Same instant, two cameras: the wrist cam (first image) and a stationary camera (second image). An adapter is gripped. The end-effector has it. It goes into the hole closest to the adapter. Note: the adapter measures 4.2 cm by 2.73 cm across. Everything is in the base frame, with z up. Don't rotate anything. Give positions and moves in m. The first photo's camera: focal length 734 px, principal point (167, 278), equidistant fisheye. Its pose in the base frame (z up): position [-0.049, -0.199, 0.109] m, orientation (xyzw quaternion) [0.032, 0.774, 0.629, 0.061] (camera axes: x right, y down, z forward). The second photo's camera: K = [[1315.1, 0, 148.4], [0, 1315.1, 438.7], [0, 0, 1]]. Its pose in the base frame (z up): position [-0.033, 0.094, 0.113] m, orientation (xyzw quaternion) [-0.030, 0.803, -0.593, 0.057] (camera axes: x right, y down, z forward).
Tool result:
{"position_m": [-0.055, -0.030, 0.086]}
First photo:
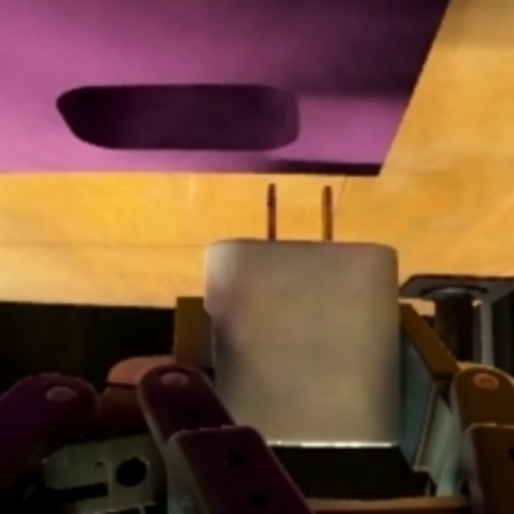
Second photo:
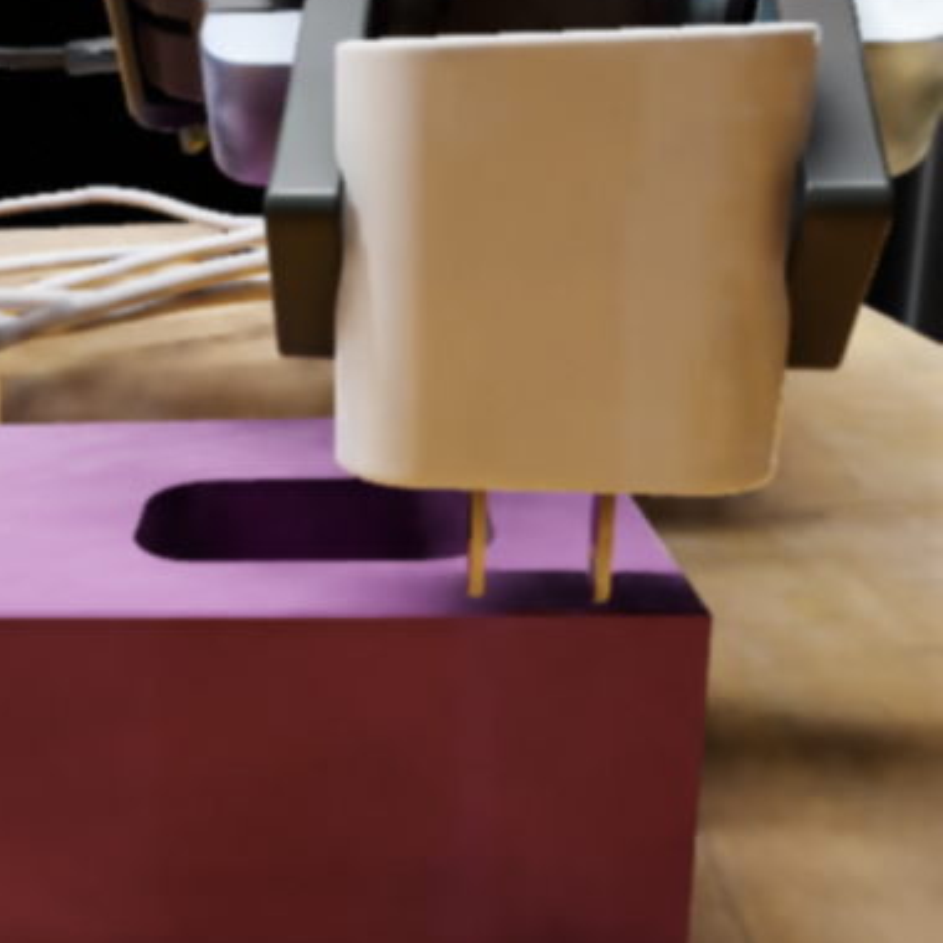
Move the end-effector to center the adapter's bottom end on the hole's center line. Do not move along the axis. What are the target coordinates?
[-0.031, -0.061, 0.086]
